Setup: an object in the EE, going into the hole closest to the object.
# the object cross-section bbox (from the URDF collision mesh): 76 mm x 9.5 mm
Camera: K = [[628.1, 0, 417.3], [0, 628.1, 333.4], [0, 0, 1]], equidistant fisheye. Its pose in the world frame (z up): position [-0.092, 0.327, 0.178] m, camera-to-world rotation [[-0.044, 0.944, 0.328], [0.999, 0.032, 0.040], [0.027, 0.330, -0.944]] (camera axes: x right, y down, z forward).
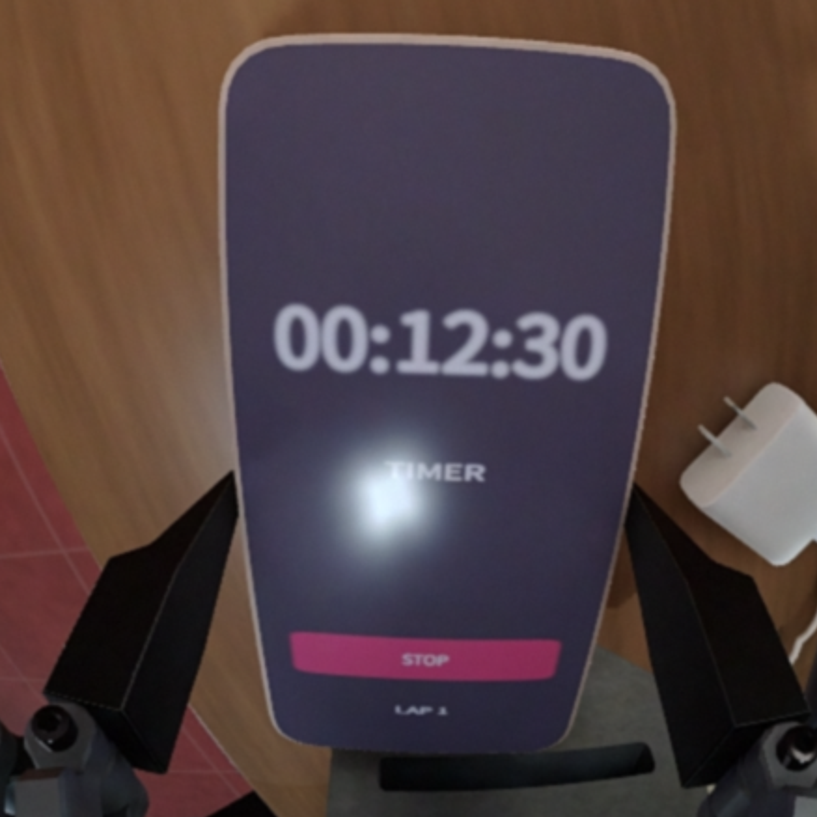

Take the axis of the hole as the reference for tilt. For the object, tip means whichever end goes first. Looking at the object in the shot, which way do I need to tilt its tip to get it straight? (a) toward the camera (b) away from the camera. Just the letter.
b

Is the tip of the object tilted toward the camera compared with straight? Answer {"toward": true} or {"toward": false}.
{"toward": true}

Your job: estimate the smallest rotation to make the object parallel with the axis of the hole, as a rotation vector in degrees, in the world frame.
[0, 3, -1]

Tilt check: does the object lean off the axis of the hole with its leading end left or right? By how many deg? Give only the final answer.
Right, 1 degree

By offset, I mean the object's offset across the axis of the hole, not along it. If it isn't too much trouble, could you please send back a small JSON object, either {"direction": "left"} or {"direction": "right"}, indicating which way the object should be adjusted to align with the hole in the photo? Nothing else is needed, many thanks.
{"direction": "right"}

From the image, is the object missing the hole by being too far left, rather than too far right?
Yes

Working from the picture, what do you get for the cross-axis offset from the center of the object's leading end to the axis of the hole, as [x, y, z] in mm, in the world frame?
[0.0, 28.3, 2.6]
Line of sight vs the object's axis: 37 degrees
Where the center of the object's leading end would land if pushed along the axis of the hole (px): [417, 767]
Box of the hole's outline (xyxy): [377, 740, 658, 791]
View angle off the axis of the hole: 32 degrees
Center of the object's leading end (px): [419, 743]
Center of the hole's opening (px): [521, 770]

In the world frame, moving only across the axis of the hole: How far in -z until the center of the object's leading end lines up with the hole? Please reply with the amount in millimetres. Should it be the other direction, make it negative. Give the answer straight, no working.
-2.6
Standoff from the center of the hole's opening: 12.8 mm
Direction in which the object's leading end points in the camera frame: [-0.03, 0.96, 0.28]
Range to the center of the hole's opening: 18.8 cm

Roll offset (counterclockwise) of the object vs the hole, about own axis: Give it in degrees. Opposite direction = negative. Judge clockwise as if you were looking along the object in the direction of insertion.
-3

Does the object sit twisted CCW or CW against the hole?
It sits twisted 3° CW.
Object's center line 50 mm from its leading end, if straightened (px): [430, 615]
